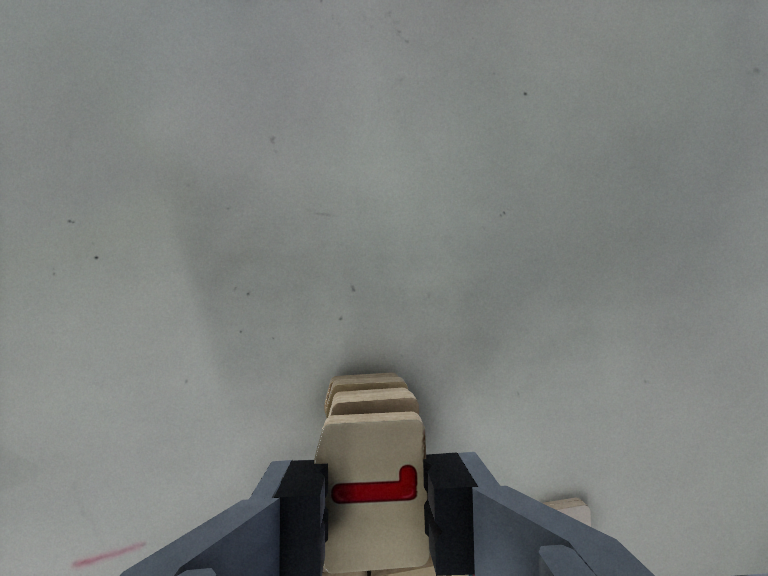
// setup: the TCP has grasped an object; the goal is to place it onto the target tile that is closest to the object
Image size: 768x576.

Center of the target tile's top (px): (374, 459)
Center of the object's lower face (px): (371, 481)
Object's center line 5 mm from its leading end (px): (371, 492)
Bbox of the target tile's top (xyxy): [326, 397, 421, 522]
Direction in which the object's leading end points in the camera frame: [-0.06, 0.06, 1.00]
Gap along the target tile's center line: 8.7 mm
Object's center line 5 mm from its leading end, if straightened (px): (373, 494)
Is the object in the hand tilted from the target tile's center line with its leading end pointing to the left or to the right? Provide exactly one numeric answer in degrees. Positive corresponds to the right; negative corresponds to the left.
4
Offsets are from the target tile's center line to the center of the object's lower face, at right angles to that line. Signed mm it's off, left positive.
1.8 mm
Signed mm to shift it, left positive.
-1.8 mm
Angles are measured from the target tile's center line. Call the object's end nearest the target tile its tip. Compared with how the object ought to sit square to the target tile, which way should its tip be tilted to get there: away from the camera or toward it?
Toward it
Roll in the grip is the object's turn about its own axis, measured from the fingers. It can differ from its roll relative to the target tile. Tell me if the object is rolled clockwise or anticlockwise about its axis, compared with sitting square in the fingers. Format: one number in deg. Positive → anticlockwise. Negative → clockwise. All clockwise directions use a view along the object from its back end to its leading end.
1
